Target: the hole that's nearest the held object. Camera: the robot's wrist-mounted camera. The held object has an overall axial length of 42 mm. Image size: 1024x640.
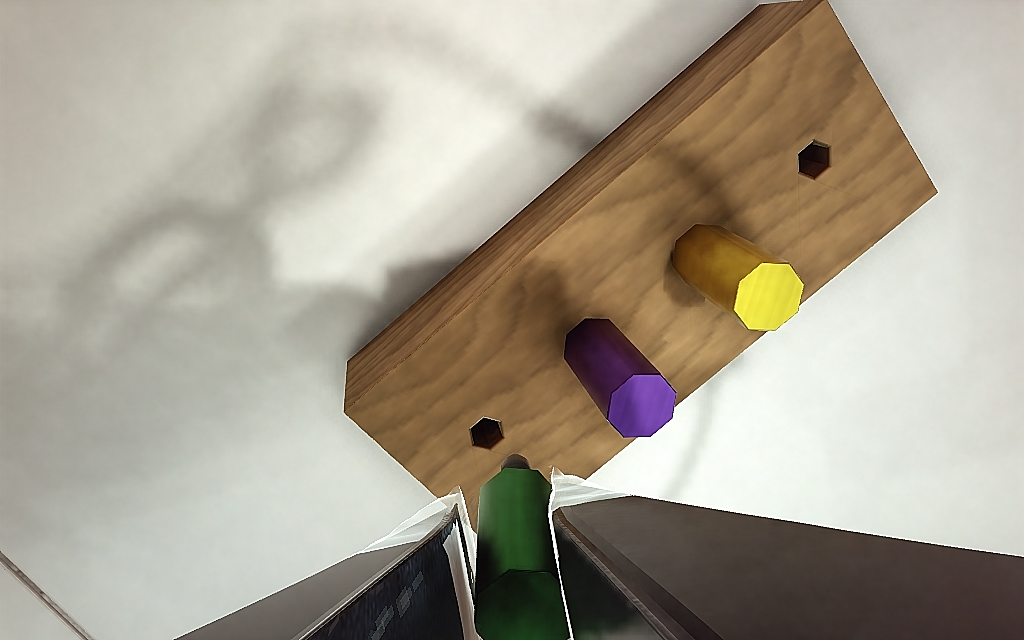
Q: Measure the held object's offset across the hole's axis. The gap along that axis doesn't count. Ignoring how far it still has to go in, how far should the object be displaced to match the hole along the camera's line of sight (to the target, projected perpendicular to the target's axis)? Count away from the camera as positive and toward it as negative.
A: +6.2 mm
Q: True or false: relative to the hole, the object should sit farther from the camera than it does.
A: True
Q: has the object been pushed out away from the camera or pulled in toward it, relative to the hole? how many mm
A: pulled in toward the camera, 6.2 mm
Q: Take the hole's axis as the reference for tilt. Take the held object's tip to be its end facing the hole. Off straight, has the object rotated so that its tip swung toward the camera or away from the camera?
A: Away from the camera
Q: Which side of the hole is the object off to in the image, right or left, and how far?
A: Right, 3.3 mm
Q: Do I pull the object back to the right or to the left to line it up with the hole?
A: left
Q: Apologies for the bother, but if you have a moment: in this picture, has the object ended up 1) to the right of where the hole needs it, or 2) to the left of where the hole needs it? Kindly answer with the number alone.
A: 1
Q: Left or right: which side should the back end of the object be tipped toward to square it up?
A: Right
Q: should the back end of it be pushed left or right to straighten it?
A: right
